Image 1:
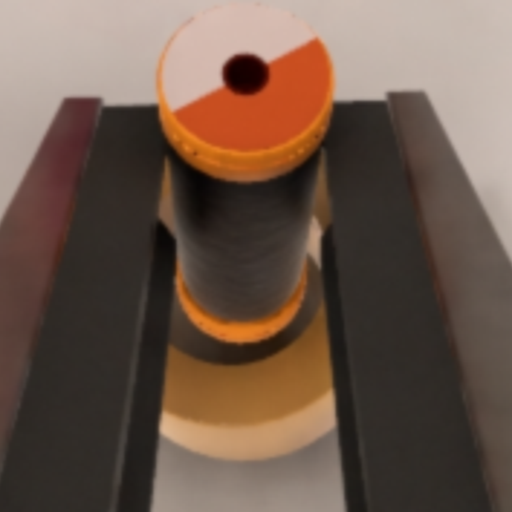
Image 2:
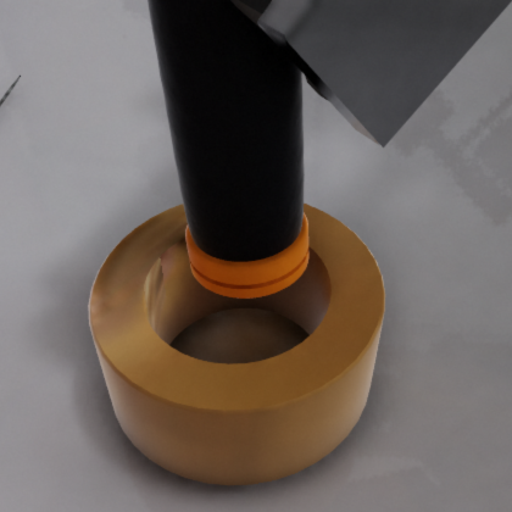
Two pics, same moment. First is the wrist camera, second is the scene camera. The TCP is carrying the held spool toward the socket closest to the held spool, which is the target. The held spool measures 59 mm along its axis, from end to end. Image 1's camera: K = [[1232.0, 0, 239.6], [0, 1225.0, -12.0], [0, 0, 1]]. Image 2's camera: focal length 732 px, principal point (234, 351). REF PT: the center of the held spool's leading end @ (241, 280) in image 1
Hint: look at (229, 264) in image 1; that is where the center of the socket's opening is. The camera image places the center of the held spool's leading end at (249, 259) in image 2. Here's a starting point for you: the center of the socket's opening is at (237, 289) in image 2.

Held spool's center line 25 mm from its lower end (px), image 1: (242, 209)
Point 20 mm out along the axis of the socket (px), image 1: (215, 211)
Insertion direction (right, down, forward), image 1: [0.09, 0.53, 0.84]
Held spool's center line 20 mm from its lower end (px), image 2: (237, 140)
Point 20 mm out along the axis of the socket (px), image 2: (234, 180)
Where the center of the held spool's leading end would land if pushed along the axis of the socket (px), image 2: (249, 272)
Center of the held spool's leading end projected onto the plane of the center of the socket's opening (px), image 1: (242, 287)

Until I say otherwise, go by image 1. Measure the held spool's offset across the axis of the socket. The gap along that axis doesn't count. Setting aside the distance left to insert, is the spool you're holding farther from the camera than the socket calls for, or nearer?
Nearer

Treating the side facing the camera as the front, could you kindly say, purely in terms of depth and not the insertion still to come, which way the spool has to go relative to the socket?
Toward the back

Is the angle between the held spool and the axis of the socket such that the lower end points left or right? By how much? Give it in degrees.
5.4 degrees left

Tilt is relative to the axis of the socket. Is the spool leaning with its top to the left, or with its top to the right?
Top to the right

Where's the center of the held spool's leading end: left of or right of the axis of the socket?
Right

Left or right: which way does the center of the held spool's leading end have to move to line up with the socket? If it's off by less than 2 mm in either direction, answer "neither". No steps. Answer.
neither

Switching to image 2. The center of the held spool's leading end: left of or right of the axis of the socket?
Right

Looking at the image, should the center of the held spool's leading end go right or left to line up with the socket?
Left
